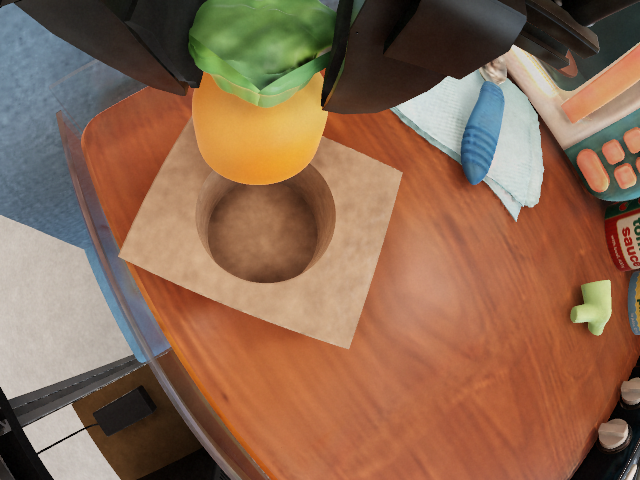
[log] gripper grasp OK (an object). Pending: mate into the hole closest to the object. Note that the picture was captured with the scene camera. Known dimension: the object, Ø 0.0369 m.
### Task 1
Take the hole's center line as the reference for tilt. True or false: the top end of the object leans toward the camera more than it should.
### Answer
False
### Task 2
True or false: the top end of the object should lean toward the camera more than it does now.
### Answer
True
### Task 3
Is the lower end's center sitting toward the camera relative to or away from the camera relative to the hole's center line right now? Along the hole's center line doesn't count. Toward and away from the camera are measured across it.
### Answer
away
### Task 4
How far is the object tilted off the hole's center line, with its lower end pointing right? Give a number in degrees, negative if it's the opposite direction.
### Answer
1
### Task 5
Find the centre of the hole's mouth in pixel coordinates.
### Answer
[266, 211]
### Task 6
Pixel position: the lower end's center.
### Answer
[258, 132]
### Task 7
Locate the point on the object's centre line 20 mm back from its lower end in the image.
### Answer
[261, 87]
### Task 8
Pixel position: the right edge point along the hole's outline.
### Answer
[335, 217]
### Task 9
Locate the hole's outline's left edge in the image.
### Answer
[195, 206]
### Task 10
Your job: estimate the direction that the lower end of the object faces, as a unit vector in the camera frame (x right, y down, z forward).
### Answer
[-0.20, 0.27, 0.94]
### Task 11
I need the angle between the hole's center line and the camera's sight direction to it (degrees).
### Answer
17
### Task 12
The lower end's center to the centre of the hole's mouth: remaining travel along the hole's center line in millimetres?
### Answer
5 mm
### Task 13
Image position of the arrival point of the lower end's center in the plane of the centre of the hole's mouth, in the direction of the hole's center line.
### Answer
[257, 140]
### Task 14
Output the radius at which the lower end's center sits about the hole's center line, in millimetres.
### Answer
23
